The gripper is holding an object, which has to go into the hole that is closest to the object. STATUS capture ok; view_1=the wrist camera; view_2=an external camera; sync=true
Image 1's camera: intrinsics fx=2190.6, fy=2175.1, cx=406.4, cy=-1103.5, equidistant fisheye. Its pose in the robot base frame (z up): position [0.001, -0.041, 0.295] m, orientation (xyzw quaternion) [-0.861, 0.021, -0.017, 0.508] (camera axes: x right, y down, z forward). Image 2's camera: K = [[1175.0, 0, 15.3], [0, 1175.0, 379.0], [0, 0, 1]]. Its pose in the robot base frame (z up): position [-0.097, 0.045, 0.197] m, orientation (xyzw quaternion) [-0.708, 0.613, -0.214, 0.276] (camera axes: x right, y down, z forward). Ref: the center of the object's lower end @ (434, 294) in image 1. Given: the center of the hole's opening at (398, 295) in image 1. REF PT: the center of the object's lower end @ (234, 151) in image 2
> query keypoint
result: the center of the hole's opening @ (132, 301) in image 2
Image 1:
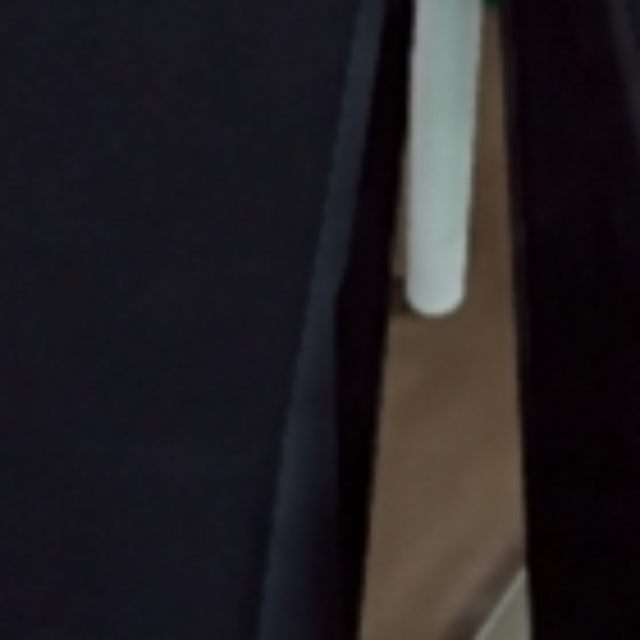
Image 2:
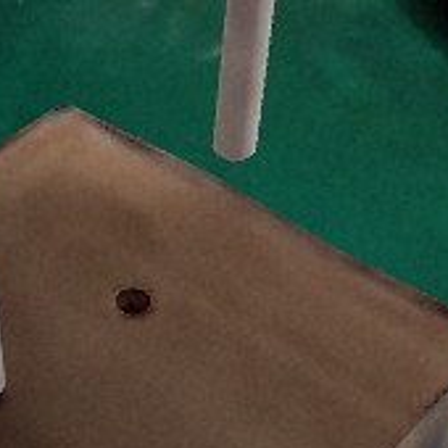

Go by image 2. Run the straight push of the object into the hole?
Not yet. Move the object 10 mm left and 2 mm towards the camera. Then push it straight in.
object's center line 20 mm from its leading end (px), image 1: (439, 191)
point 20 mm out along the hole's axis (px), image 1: (399, 208)
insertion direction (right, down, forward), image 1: [-0.01, 0.88, 0.48]
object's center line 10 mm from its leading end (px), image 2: (242, 74)
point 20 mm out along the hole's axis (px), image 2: (140, 175)
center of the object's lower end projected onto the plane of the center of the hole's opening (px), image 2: (215, 294)
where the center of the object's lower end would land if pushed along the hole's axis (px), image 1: (430, 385)

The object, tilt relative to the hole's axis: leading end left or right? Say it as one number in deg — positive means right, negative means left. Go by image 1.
-0.1
